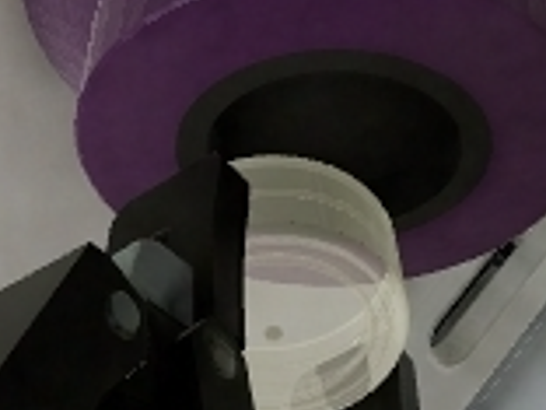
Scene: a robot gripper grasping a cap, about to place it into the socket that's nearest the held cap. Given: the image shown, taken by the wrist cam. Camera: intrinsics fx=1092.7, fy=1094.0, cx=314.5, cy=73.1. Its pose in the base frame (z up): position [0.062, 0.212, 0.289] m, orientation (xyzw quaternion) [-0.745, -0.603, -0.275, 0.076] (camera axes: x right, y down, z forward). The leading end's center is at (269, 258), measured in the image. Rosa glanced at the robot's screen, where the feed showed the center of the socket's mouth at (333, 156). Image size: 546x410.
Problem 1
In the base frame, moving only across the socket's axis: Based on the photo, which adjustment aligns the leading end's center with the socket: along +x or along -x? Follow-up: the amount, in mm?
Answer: 2 mm +x
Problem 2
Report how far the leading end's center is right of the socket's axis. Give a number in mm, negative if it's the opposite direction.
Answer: -11
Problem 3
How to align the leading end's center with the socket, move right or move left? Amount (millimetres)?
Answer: 11 mm right
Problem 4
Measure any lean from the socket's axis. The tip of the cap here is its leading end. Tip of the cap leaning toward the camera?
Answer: No
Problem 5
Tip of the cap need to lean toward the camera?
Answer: Yes
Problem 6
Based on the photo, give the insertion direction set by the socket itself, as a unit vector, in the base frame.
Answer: [-0.49, 0.49, -0.72]
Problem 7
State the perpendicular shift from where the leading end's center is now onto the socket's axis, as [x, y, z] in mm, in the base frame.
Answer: [2.2, 10.0, 5.2]
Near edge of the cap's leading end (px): (264, 155)
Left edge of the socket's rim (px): (205, 156)
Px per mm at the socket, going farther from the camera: 3.3
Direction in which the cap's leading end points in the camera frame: [-0.07, -0.53, 0.85]
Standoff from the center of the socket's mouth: 23 mm
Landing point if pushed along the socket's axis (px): (272, 153)
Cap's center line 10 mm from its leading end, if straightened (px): (267, 311)
